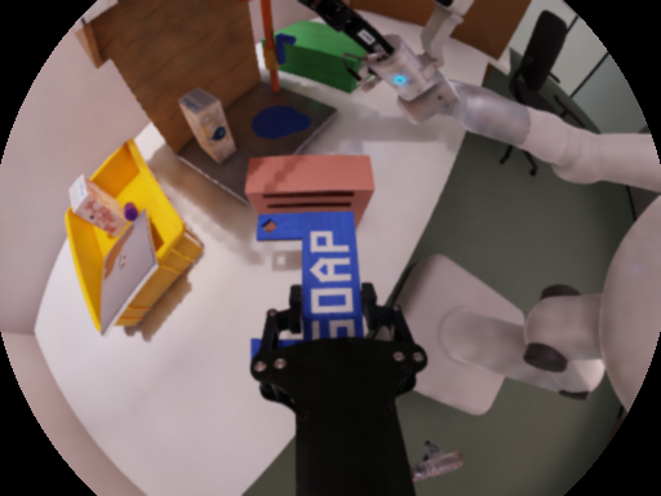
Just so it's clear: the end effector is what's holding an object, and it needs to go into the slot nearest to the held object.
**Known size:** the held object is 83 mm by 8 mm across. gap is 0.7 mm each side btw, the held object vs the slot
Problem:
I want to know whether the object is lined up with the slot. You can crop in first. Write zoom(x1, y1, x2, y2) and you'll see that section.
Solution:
zoom(180, 160, 440, 420)
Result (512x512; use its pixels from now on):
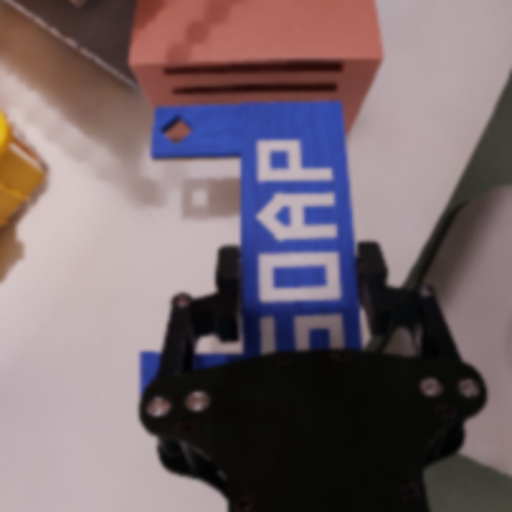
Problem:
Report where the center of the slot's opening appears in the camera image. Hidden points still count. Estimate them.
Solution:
[253, 68]
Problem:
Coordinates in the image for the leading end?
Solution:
[247, 107]
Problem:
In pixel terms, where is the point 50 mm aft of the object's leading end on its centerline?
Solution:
[247, 215]
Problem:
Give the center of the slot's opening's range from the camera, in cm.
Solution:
21.5 cm
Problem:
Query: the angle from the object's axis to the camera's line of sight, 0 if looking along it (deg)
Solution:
59 deg
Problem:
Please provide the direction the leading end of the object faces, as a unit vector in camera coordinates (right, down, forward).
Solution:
[-0.04, -0.92, 0.39]
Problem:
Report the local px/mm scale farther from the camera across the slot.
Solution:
1.1
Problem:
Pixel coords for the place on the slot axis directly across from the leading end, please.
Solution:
[253, 107]
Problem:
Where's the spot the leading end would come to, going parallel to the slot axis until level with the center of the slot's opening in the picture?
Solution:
[247, 67]
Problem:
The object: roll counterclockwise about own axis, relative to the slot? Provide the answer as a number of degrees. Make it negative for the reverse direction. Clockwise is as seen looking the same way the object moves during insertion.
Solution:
1
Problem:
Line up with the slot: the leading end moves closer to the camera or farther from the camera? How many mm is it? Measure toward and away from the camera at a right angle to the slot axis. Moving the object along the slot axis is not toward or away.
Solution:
Unclear from this view: probably between 4.0 mm closer and 7.0 mm farther. A closer look or another angle would help.
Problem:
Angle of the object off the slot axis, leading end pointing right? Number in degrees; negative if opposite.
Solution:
1
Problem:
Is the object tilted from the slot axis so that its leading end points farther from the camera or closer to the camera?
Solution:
Farther
